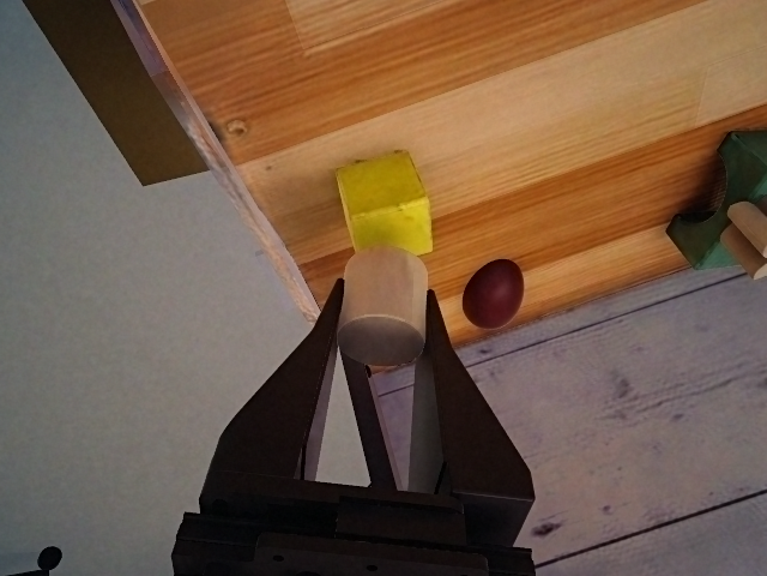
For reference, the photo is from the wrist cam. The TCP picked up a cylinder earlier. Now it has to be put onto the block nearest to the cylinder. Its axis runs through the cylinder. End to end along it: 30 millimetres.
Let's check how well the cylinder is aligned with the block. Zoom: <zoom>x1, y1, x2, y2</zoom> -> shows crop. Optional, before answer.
<zoom>240, 110, 490, 360</zoom>
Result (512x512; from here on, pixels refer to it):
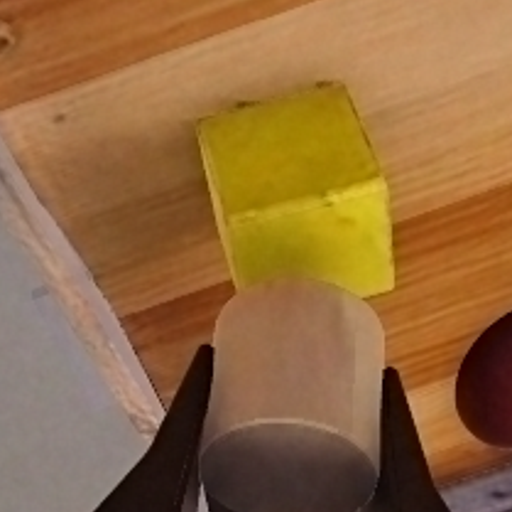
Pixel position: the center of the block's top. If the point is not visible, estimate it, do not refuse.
(315, 260)
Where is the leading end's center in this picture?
(299, 333)
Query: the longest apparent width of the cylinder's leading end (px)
169 px
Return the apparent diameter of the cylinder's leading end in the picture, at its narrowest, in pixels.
112 px
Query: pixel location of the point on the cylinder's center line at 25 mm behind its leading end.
(289, 452)
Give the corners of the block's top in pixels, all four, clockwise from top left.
(224, 226), (387, 182), (397, 290), (249, 331)
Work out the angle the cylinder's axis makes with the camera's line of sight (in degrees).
49 deg
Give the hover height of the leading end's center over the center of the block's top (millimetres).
16.4 mm
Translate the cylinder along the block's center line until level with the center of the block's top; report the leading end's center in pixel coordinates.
(277, 266)
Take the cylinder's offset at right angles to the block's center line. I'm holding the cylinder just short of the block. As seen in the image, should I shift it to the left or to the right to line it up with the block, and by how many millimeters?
To the right, 6.7 mm
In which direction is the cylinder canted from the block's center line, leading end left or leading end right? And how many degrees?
Right, 17 deg
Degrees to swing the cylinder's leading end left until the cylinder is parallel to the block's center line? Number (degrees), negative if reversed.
17
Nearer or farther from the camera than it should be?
nearer
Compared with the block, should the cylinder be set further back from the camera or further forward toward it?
Further back
